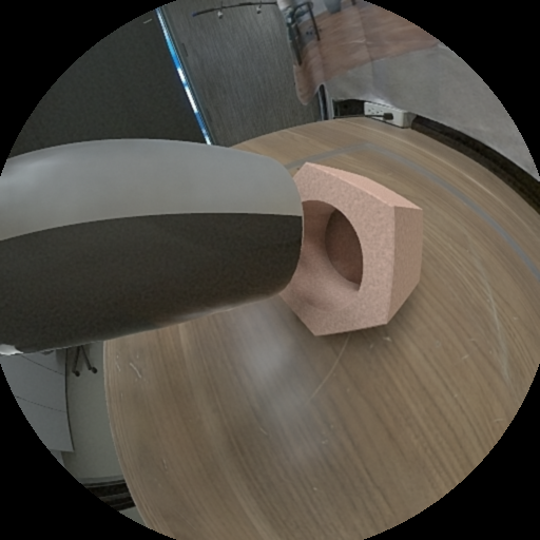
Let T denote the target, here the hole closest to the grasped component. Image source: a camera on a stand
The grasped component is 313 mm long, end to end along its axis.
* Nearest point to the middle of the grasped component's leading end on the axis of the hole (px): (258, 273)
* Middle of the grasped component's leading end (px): (252, 227)
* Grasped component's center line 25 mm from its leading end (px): (174, 231)
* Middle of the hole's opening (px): (313, 257)
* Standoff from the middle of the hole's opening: 27.8 mm
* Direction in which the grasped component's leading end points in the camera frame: [0.77, -0.14, 0.62]

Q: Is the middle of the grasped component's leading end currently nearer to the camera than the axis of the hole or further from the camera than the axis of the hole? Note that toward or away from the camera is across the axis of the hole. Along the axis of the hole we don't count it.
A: Nearer

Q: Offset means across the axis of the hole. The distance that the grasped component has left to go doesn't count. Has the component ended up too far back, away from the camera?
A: No

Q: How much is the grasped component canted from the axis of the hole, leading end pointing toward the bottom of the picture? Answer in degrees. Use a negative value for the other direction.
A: +5

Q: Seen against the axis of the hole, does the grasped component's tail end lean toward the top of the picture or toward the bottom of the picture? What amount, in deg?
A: 5° up

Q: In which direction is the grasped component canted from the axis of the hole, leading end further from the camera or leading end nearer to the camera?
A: Further

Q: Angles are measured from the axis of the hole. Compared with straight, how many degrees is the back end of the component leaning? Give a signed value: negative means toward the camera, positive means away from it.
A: -4°
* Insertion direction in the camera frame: [0.80, -0.23, 0.55]
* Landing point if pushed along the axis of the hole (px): (310, 220)
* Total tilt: 7°
